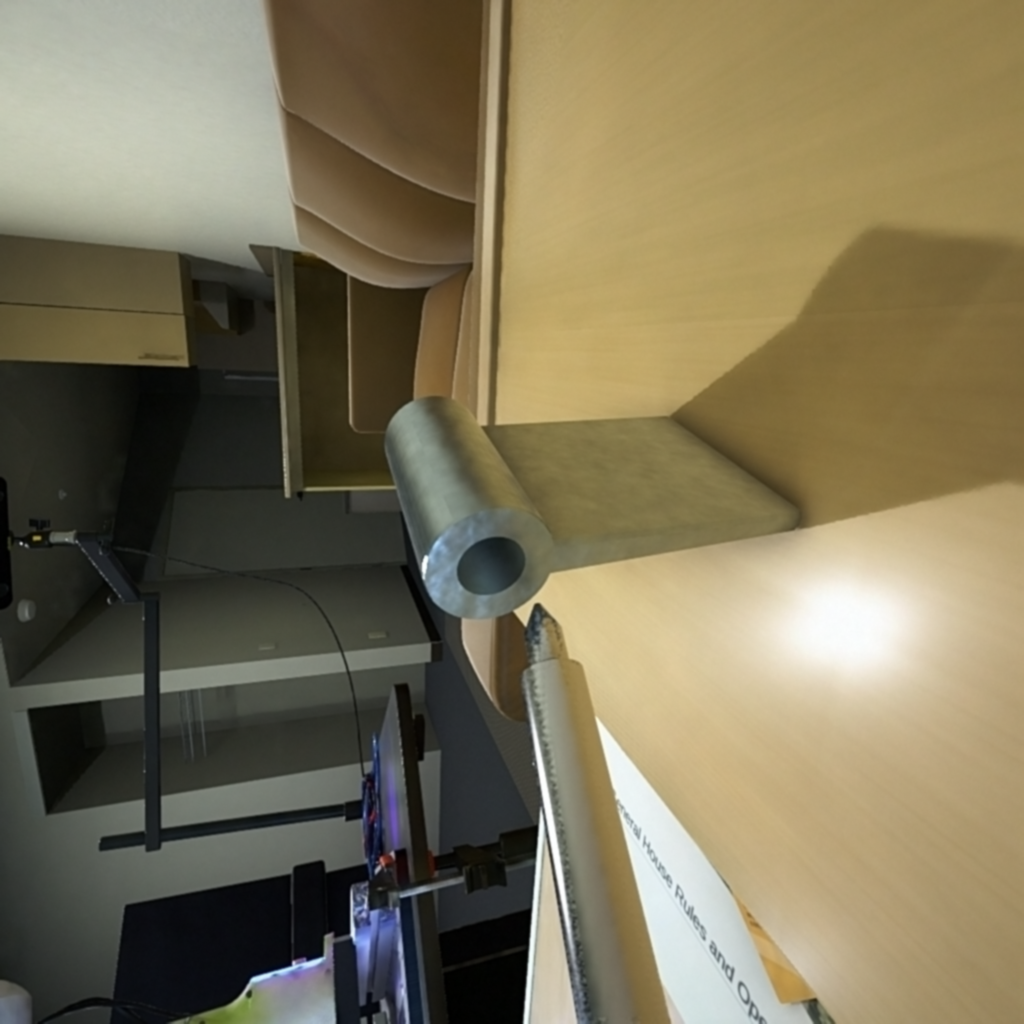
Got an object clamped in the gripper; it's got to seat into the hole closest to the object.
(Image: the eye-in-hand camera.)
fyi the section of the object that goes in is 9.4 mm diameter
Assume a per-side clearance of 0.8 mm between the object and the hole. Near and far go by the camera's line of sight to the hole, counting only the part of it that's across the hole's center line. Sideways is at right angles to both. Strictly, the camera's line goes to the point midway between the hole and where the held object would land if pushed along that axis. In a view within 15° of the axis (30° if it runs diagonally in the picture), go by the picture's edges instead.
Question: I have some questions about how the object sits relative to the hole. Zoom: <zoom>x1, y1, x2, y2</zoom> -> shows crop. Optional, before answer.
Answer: <zoom>380, 440, 760, 820</zoom>
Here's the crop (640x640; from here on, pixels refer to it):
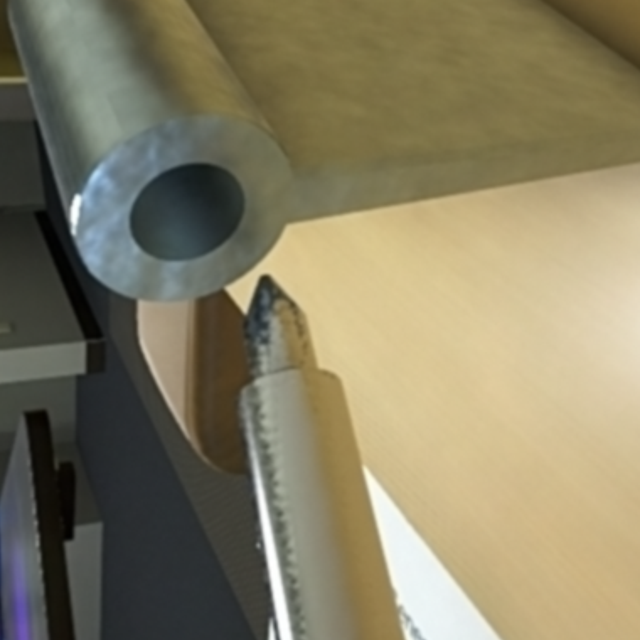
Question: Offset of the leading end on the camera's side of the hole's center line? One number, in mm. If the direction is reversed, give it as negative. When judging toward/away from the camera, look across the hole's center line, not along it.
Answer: -8.8
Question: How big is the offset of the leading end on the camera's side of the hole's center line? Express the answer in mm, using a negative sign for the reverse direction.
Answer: -8.8
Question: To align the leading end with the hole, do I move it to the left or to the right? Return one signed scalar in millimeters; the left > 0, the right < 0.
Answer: 3.7
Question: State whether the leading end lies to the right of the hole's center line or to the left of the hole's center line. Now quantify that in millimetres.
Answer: Right, 3.7 mm
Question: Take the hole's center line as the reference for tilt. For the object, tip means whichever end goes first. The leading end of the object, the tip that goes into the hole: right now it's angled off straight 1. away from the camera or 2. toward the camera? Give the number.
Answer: 2
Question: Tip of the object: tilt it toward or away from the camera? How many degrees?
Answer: Away, 13°
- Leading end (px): (265, 277)
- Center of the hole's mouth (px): (188, 213)
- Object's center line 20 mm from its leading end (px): (307, 485)
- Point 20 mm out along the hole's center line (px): (260, 367)
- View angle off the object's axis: 58°
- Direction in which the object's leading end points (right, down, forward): [-0.14, -0.74, 0.66]
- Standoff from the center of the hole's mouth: 2.9 mm
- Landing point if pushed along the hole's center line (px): (255, 258)
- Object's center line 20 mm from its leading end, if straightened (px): (350, 438)
